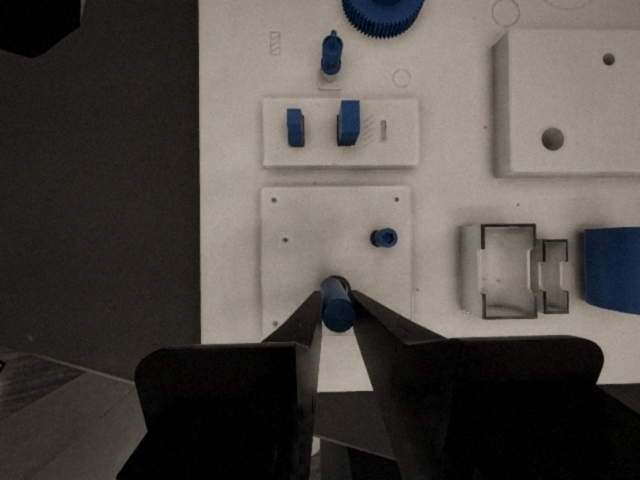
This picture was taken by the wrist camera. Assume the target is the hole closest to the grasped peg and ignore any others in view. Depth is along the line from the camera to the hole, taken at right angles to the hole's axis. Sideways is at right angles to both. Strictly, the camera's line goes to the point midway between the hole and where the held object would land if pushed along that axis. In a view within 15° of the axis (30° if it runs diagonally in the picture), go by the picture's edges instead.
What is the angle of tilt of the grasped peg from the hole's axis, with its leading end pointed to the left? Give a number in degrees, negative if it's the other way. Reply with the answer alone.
0
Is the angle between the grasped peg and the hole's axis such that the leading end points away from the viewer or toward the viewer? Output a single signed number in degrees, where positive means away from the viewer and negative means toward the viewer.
0
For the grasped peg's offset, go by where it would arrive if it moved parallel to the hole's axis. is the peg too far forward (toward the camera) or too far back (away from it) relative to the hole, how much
too far forward, 3 mm
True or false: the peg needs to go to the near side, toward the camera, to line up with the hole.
False
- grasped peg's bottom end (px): (330, 288)
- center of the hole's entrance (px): (336, 290)
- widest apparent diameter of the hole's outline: 24 px
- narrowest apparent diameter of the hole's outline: 23 px
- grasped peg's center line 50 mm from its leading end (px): (339, 315)
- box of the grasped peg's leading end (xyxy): [319, 277, 341, 299]
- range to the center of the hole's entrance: 14.5 cm
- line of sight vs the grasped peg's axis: 15°
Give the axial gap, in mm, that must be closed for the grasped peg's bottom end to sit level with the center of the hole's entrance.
Unclear from this far: probably 0 to 7 mm. A closer look would help.
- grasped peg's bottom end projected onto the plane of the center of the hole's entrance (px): (330, 287)
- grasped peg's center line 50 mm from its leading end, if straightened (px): (339, 314)
